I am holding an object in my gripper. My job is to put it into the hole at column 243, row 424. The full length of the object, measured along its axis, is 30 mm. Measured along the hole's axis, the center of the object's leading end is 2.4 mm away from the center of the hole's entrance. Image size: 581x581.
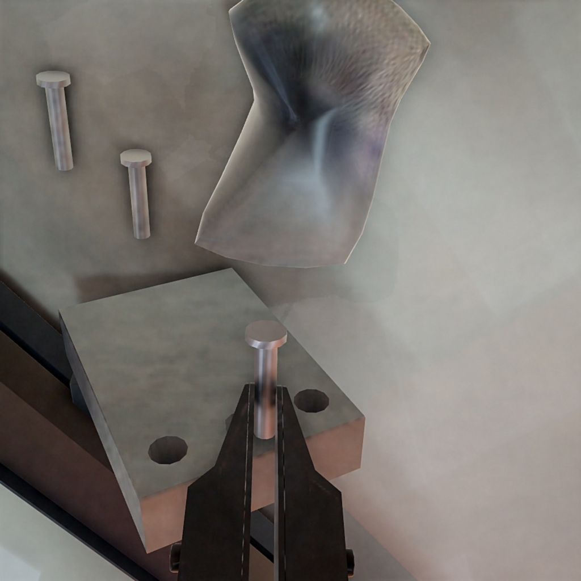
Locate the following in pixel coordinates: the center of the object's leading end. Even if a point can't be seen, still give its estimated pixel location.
[264, 432]
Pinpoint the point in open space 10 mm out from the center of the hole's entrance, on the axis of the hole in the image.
[242, 394]
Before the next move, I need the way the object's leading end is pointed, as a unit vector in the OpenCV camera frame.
[-0.03, 0.88, 0.47]
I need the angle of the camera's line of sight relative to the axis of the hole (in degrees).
47°
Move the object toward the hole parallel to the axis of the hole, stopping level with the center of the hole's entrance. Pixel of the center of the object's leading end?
[264, 439]
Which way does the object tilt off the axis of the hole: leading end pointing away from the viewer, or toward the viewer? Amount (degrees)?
Toward, 4°
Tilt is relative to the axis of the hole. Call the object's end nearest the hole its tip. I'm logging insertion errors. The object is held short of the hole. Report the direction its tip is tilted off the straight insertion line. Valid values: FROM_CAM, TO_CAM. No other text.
TO_CAM
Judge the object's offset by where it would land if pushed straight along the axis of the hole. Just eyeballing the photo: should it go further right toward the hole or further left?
It should go further left.
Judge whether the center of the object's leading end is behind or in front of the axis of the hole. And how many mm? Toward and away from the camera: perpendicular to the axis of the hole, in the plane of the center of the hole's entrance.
In front, 5.7 mm
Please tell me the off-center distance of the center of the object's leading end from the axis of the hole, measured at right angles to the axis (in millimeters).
8.0 mm
